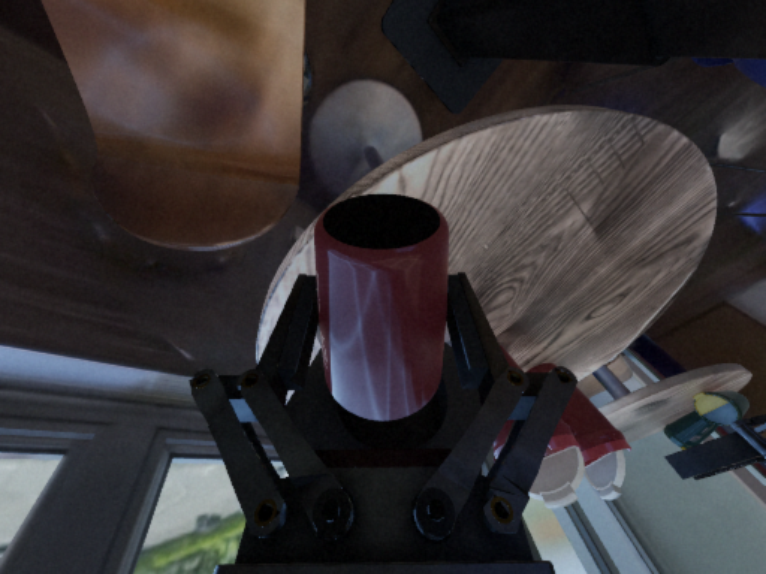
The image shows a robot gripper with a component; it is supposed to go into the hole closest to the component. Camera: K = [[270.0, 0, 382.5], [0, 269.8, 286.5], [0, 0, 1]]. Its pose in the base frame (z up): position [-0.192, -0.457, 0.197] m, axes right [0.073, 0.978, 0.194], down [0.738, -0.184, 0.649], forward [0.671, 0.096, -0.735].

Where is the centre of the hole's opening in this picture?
(391, 390)
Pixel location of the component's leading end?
(383, 361)
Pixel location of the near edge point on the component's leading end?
(375, 420)
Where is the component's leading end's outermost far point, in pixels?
(388, 318)
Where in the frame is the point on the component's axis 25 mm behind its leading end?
(382, 339)
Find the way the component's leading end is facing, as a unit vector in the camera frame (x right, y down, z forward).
[0.01, 0.75, 0.66]
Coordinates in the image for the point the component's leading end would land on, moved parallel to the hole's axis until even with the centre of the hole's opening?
(381, 380)
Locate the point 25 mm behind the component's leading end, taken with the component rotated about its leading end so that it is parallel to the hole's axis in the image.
(384, 339)
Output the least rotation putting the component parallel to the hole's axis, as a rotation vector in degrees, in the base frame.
[0, 0, -3]
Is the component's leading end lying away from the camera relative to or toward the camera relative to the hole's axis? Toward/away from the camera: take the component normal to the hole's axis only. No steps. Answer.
away
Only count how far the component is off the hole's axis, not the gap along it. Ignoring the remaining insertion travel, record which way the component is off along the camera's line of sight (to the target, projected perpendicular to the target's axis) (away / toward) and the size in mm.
Away, 6.6 mm
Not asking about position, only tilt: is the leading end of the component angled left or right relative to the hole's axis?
right
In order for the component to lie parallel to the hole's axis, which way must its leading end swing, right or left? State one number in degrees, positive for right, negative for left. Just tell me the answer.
-3.3
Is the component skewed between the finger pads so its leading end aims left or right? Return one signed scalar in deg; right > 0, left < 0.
0.3
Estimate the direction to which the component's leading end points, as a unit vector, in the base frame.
[1.00, -0.06, 0.00]
